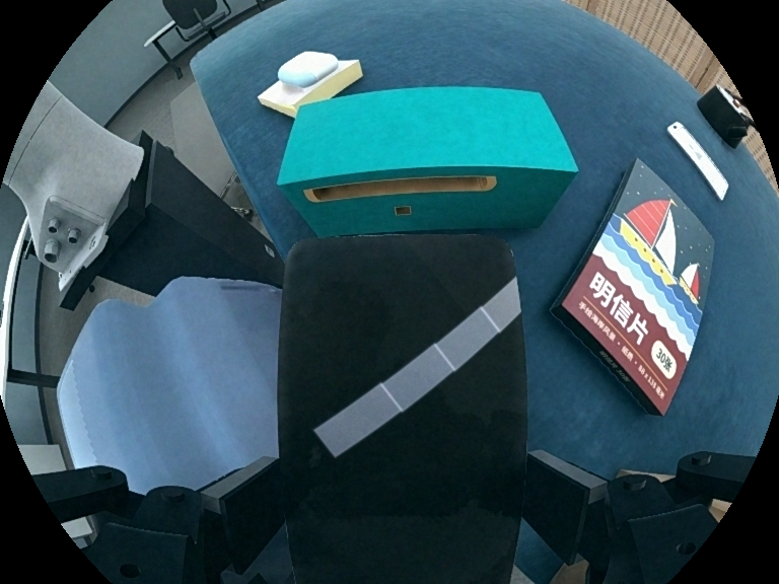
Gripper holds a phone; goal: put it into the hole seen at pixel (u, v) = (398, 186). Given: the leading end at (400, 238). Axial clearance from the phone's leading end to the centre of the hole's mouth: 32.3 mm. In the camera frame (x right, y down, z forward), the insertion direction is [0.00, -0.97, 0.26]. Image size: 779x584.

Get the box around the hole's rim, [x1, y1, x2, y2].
[310, 176, 489, 201]
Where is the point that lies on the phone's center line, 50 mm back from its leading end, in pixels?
(403, 399)
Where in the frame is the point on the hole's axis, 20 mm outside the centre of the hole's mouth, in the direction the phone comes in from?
(399, 227)
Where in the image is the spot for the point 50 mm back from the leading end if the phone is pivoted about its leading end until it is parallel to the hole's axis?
(402, 399)
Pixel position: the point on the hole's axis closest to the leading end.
(400, 256)
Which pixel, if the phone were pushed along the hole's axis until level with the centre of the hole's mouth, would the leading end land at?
(398, 163)
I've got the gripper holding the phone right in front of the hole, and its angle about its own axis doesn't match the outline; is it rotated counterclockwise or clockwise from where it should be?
It's rotated 6° clockwise from where it should be.
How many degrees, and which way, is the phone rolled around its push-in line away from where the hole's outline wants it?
6° clockwise.
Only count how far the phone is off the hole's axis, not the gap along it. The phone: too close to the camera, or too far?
Too close
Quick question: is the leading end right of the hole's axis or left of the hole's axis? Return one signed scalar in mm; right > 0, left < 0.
0.0
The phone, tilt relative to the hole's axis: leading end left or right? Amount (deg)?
0 degrees
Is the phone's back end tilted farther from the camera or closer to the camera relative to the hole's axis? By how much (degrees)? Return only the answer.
closer, 1 degree
